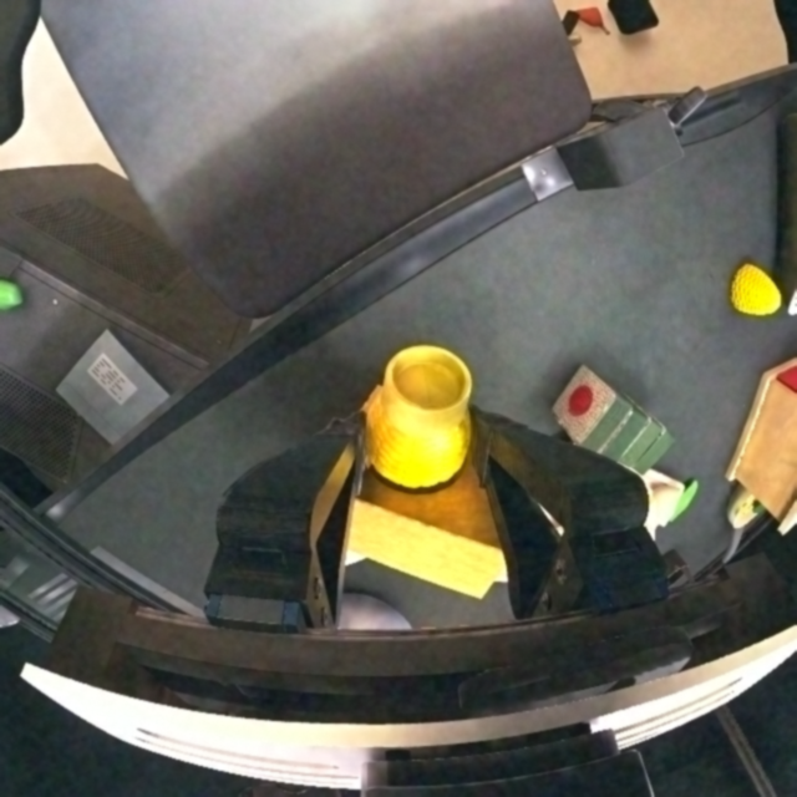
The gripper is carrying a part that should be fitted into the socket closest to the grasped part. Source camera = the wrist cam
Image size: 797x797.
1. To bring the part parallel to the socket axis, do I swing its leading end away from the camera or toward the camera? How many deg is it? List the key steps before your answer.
If it were straight, the part would be seen about 42° from end-on
It's seen about 31° from end-on
Its tail end leans 42 - 31 = 11° toward the camera, so its leading end points away from the camera
Answer: 11° toward
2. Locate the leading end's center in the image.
(415, 442)
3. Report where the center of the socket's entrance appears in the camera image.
(415, 451)
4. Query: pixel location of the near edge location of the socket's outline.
(408, 494)
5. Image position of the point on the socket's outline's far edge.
(420, 414)
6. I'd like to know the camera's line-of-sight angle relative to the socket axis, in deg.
40
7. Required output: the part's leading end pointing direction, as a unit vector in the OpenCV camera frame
[-0.07, 0.59, 0.80]
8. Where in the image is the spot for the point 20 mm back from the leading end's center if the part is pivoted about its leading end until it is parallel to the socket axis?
(420, 403)
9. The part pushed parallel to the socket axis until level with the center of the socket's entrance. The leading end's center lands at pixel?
(413, 451)
